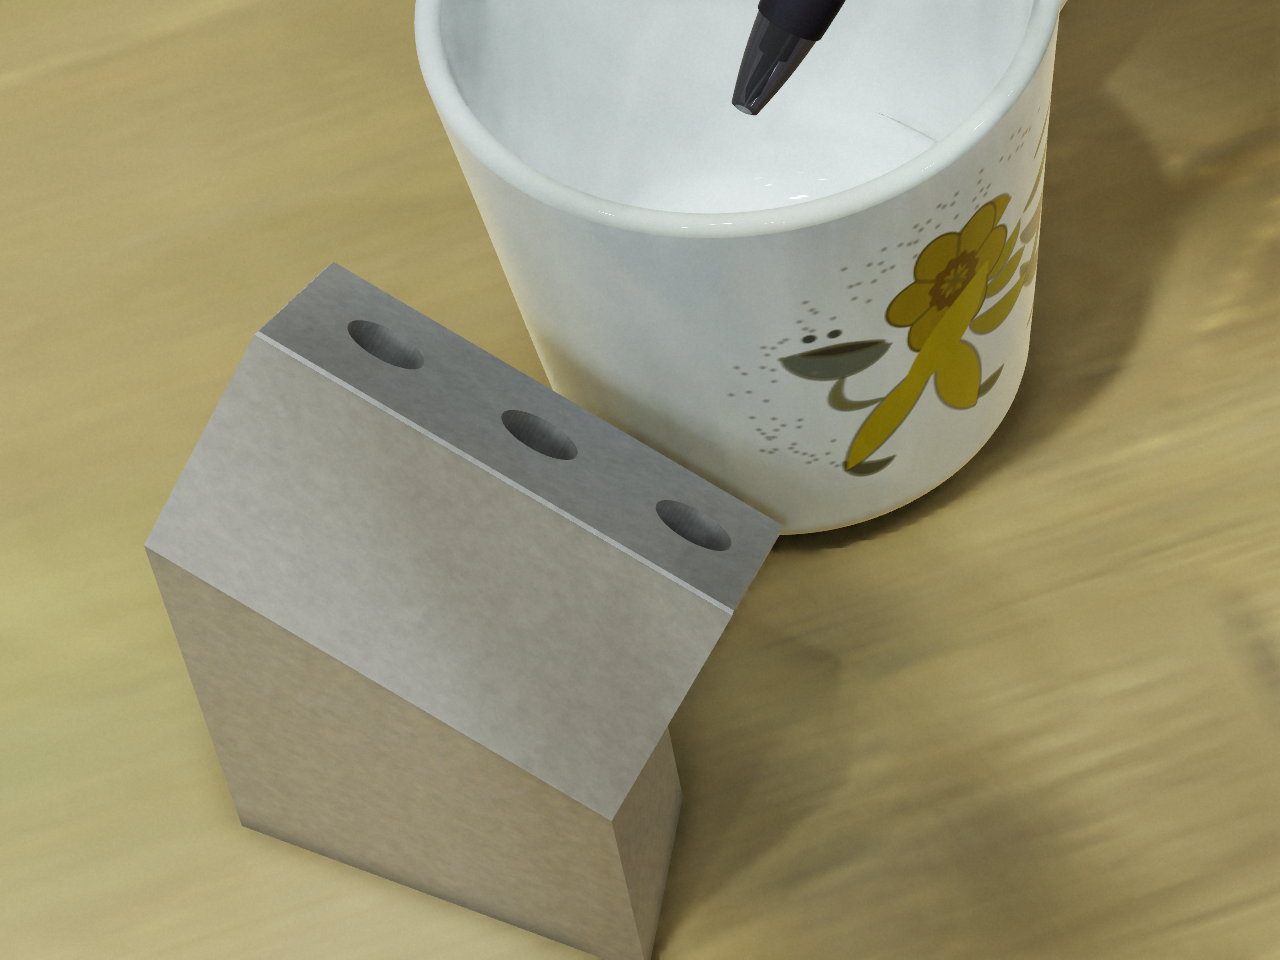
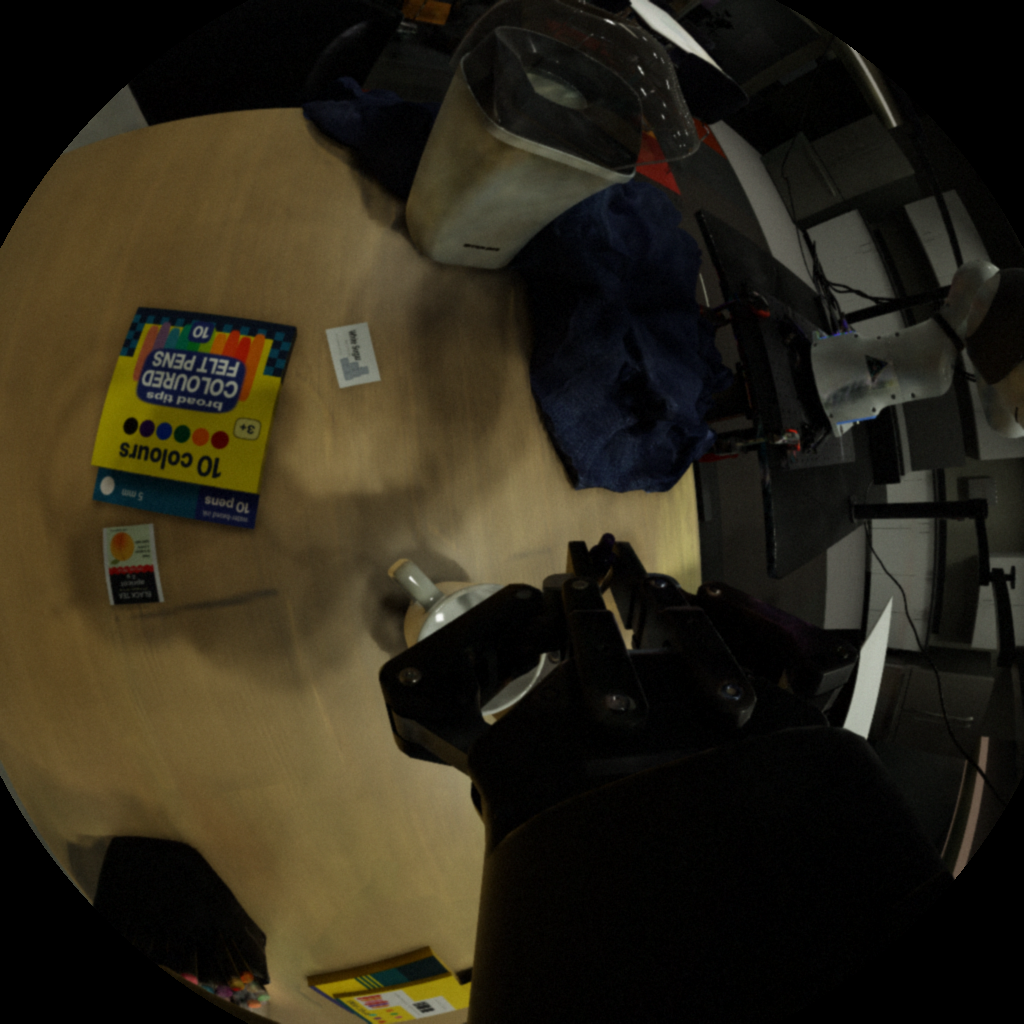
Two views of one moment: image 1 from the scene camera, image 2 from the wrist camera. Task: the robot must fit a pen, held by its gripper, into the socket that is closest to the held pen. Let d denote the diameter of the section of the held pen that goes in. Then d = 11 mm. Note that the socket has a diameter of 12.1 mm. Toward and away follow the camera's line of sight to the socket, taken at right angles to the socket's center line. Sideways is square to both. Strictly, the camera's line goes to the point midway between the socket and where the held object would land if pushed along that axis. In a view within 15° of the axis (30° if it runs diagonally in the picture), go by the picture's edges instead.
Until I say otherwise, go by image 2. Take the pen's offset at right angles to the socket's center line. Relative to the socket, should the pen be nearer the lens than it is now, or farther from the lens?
Nearer
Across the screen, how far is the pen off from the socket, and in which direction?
2.9 mm to the left
